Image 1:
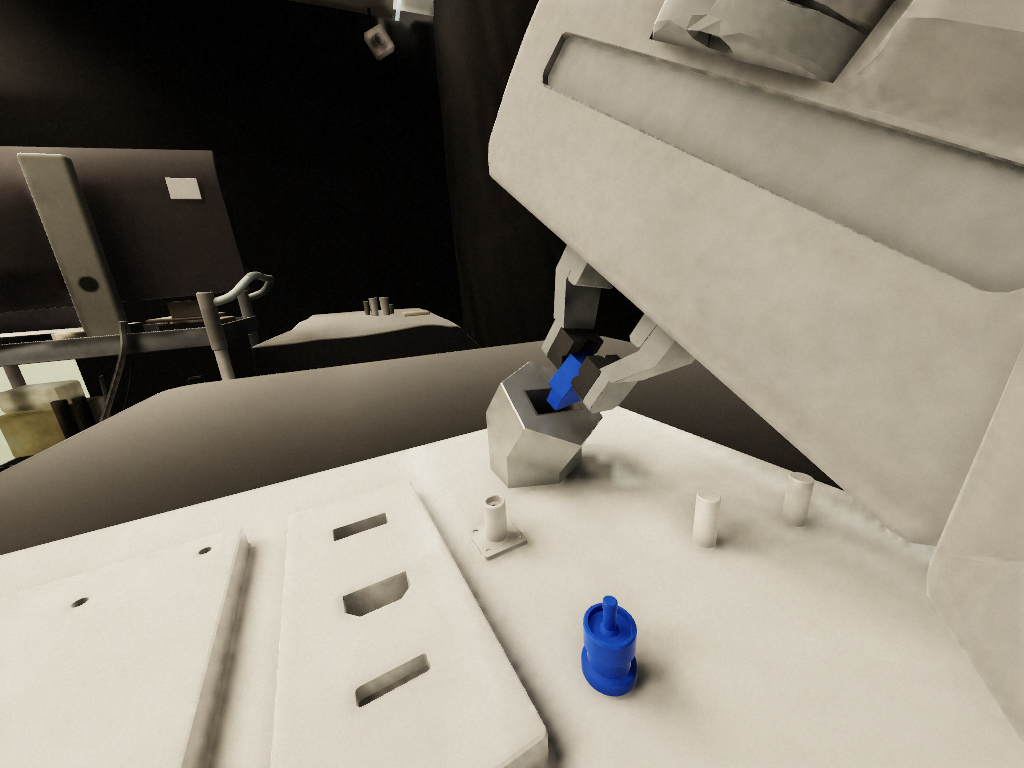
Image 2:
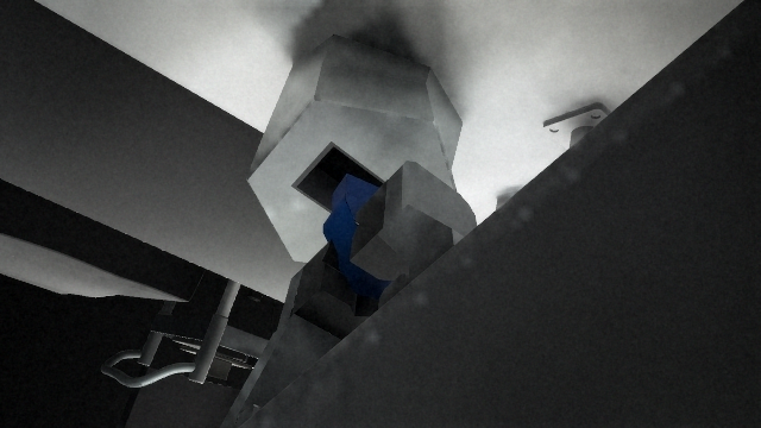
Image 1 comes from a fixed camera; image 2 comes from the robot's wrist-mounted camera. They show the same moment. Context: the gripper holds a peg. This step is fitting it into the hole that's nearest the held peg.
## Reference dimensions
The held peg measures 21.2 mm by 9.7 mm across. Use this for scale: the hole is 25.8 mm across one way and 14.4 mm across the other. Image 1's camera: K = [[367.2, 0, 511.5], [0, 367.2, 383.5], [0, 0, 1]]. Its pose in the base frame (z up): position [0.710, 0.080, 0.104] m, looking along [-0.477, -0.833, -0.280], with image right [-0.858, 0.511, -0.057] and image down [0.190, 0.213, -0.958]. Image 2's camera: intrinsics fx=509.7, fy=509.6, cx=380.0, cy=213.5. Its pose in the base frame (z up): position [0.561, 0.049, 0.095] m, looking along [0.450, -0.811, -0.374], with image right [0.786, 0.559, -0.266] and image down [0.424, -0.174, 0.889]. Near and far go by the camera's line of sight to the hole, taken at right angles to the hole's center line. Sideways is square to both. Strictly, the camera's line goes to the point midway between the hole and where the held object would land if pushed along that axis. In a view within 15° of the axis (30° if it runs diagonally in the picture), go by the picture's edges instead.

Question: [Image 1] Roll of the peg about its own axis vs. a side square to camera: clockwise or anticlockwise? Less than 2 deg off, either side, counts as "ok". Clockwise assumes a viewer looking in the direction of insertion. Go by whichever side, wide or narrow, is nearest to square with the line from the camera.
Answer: clockwise

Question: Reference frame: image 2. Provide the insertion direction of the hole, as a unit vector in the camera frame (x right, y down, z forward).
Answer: [-0.01, -0.57, 0.82]

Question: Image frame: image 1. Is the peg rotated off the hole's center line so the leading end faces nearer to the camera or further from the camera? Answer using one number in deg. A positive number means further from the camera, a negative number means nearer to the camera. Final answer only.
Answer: +4

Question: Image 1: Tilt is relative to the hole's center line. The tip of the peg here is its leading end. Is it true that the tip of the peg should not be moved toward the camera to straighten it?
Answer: No

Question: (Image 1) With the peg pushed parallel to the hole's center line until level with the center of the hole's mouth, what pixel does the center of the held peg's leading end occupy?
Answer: (558, 410)

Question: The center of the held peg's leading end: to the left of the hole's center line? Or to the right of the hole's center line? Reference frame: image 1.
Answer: right

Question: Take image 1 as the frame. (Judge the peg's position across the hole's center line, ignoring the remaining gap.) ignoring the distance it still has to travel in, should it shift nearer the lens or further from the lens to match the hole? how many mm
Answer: further from the lens, 4.1 mm

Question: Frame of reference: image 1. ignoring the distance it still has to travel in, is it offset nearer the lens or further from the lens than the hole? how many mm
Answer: nearer the lens, 4.1 mm

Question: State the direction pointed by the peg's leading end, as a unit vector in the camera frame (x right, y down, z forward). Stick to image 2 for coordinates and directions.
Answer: [-0.07, -0.66, 0.75]

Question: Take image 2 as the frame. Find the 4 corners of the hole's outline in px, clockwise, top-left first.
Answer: (333, 146), (415, 207), (377, 242), (296, 187)

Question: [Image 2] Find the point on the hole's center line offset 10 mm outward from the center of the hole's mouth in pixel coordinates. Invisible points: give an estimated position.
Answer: (355, 221)

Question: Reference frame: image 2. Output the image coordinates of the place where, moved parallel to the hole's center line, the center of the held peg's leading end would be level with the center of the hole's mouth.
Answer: (375, 181)

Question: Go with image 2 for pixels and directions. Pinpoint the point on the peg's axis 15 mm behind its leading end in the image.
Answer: (379, 246)

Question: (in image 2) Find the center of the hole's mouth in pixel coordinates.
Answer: (357, 197)

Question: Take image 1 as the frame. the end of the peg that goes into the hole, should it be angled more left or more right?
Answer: left

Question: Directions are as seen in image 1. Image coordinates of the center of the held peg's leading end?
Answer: (566, 399)

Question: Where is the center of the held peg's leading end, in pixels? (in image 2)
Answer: (375, 199)

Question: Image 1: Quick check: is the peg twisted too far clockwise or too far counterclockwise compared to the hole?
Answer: counterclockwise

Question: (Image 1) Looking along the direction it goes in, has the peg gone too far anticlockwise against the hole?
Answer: Yes

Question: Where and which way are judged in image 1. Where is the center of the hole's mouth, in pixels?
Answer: (553, 399)

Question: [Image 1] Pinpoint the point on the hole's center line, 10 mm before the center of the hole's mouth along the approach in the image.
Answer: (562, 385)

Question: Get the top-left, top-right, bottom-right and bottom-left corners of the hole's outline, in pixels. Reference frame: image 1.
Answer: (524, 390), (567, 386), (581, 408), (538, 414)

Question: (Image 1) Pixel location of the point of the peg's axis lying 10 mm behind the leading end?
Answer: (573, 384)

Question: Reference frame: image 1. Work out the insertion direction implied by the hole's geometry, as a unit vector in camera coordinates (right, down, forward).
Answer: [-0.35, 0.67, 0.65]

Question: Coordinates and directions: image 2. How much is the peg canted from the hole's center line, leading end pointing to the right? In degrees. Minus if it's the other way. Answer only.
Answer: -3
